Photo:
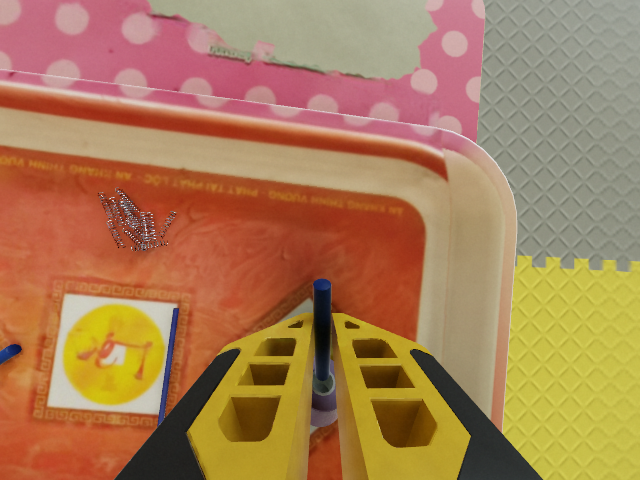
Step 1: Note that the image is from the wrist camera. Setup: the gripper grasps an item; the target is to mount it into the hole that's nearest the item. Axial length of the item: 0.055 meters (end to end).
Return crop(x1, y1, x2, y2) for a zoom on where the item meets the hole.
crop(280, 330, 380, 430)
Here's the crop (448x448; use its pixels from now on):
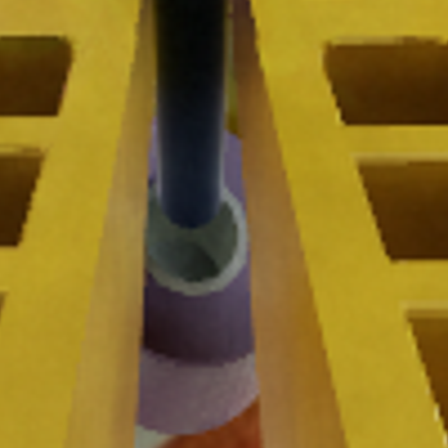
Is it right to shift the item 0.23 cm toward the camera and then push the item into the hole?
Not yet. Tilt the item's tail end 7° right, pivoting on its leading end. Then make that move, and slide it straight in.
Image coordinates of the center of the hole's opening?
(191, 230)
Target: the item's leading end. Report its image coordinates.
(190, 197)
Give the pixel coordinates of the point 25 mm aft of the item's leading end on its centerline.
(189, 41)
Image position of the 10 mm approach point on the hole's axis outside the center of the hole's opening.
(204, 173)
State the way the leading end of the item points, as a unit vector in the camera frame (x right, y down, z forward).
[0.01, 0.88, 0.48]
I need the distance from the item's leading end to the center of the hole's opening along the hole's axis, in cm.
0.16 cm
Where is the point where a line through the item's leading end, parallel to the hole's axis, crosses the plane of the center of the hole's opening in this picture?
(188, 205)
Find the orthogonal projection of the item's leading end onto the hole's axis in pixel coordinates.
(193, 221)
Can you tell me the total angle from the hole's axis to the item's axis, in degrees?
8°
